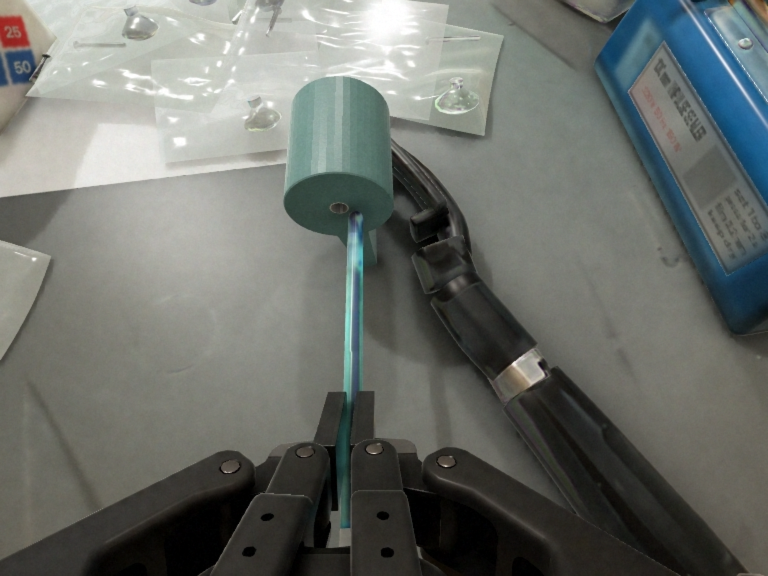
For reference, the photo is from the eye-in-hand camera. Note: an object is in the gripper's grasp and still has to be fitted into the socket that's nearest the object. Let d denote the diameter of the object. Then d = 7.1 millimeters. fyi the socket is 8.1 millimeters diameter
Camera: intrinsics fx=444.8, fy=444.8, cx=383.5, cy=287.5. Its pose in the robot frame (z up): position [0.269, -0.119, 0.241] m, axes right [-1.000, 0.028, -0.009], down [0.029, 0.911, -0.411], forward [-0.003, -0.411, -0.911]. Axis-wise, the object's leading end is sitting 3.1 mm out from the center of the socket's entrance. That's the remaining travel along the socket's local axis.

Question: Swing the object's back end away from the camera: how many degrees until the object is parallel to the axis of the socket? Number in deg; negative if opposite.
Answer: 6

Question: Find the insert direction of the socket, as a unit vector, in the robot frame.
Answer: [0.00, -1.00, 0.00]

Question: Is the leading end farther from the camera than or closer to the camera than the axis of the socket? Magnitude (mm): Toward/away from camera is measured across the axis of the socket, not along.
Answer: farther, 1 mm

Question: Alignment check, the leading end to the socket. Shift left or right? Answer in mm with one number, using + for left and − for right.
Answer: 8

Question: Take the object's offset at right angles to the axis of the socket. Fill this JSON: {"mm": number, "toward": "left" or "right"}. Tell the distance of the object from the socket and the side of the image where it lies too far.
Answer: {"mm": 8, "toward": "right"}

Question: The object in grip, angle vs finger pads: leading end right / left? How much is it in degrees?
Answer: left, 1 degree

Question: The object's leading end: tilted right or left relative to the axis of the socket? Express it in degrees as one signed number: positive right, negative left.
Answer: 1

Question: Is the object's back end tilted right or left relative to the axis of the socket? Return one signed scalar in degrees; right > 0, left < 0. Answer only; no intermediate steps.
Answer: -1

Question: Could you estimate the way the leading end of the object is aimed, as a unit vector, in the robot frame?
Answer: [-0.01, -0.99, -0.11]
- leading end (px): [355, 214]
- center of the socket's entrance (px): [339, 208]
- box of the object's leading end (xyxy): [348, 209, 362, 219]
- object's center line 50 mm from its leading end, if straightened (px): [355, 312]
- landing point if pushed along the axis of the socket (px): [355, 209]
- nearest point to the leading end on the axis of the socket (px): [339, 213]
